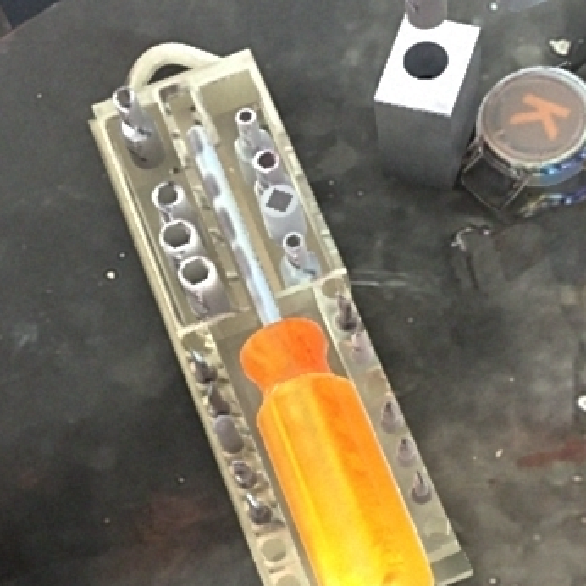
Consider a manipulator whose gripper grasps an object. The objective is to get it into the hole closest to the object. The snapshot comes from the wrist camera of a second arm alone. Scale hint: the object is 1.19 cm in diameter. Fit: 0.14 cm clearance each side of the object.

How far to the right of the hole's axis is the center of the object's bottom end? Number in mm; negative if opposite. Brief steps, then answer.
Leading end at (427, 17), hole at (425, 60)
Gap along the axis ≈ 18.2 mm
Pushed straight in, it lands at (429, 67)
Its miss has a component of 3.2 px right
Scale that way ≈ 3.17 px/mm
Offset = 3.2 / 3.17 = 1.0 mm
So: 1.0
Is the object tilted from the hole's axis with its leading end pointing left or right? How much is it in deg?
Right, 3°
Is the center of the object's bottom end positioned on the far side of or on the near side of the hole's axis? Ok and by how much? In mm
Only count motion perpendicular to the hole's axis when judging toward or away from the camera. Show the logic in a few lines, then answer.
Leading end at (427, 17), hole at (425, 60)
Gap along the axis ≈ 18.2 mm
Pushed straight in, it lands at (429, 67)
Its miss has a component of 7.4 px to the near side
Scale that way ≈ 2.64 px/mm
Offset = 7.4 / 2.64 = 2.8 mm
So: Near side, 2.8 mm
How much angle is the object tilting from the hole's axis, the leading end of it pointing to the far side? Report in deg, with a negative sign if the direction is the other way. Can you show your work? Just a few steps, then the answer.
If it were straight, the object would be seen about 47° from end-on
It's seen about 56° from end-on
Its upper end leans 56 - 47 = 9° to the far side, so its leading end points to the near side
So: -9
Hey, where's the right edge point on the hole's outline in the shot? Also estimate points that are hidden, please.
(449, 59)
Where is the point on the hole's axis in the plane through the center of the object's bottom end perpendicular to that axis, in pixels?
(423, 9)
